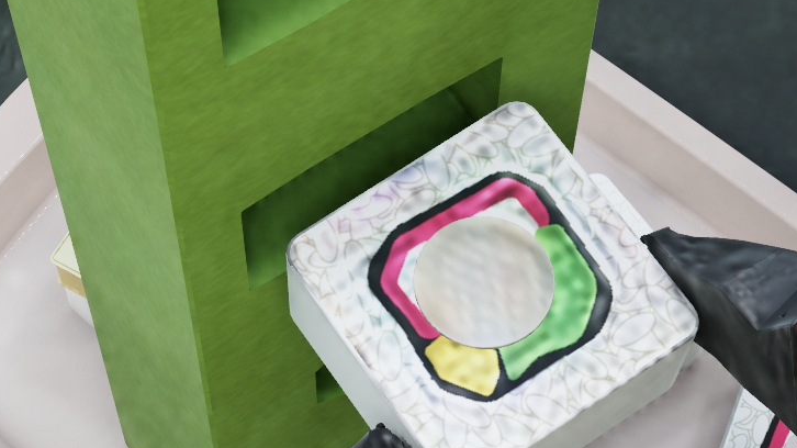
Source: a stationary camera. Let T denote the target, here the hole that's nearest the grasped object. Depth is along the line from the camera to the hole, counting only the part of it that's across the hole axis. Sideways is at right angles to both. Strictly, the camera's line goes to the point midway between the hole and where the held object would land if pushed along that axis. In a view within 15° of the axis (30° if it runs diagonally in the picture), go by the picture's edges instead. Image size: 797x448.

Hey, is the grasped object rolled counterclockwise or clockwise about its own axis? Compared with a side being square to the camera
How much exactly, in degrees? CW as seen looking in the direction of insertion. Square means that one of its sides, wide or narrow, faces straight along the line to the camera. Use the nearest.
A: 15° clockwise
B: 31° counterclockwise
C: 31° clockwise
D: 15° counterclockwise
A
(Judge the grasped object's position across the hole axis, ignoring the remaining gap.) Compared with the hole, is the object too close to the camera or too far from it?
Too close
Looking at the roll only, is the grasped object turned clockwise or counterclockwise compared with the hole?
counterclockwise
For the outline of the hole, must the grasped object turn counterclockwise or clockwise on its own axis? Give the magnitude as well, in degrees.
clockwise, 2°
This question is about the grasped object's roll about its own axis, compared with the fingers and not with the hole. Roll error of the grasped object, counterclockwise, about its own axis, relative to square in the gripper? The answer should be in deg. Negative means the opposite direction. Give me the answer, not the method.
-2
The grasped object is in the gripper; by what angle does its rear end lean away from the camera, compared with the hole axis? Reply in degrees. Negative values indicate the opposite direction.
+5
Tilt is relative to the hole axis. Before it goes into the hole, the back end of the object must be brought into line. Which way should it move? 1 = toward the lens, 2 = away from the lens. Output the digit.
1
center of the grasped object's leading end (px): (398, 199)
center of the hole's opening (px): (373, 176)
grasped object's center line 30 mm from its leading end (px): (539, 385)
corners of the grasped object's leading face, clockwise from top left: (279, 244), (519, 93), (508, 158), (283, 301)
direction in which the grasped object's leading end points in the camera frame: [-0.55, -0.76, 0.35]
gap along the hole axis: 6 mm
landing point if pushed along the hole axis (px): (371, 165)
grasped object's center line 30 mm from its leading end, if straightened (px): (540, 379)
